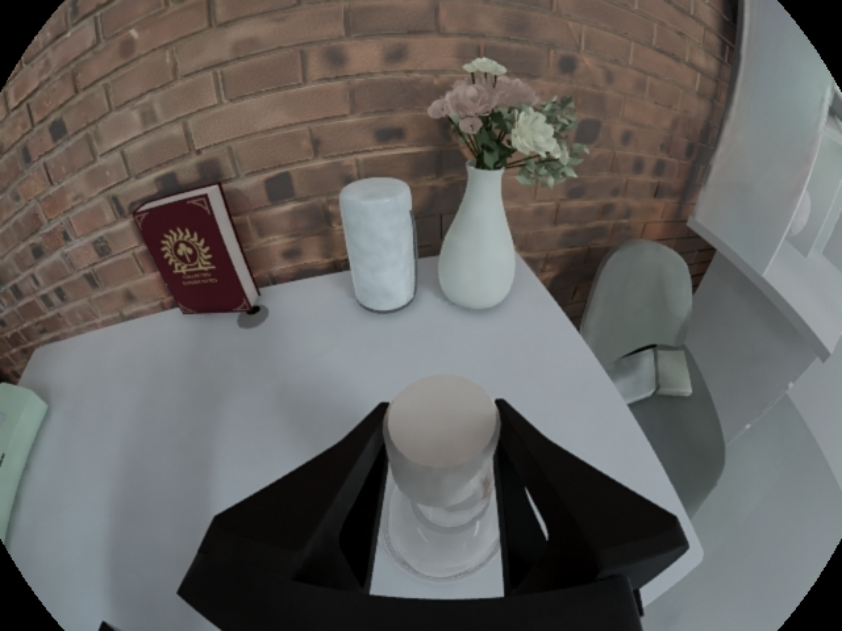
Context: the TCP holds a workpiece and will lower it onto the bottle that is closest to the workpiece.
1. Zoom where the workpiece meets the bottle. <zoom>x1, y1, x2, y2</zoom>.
<zoom>340, 370, 540, 570</zoom>
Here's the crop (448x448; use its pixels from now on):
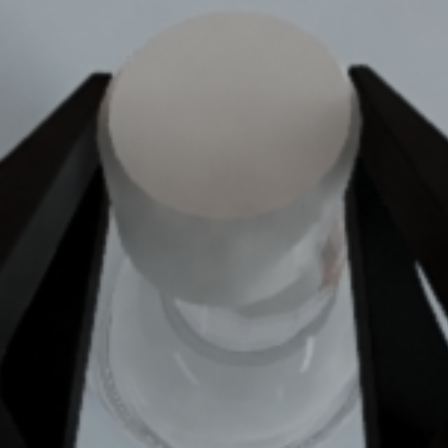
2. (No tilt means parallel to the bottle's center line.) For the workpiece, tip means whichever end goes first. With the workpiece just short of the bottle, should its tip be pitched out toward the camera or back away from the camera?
Back away from the camera
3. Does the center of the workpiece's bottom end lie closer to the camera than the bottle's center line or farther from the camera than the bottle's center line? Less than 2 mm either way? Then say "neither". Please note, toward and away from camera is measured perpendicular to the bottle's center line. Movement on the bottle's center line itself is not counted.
farther
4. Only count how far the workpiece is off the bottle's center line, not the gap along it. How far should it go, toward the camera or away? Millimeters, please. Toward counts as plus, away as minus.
+3 mm
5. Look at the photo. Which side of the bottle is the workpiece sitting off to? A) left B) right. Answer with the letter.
A
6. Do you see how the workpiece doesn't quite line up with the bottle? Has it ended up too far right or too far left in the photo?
It's ended up too far left.
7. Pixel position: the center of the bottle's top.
(258, 238)
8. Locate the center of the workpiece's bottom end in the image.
(225, 201)
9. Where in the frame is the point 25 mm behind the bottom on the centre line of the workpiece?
(229, 123)
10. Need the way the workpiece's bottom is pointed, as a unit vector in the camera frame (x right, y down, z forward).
[0.03, 0.77, 0.63]
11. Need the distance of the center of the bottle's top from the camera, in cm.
13.2 cm
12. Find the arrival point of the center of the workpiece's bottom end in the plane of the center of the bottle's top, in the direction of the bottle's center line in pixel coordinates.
(224, 220)
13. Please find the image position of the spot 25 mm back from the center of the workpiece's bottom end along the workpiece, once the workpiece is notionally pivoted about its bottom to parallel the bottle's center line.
(230, 136)
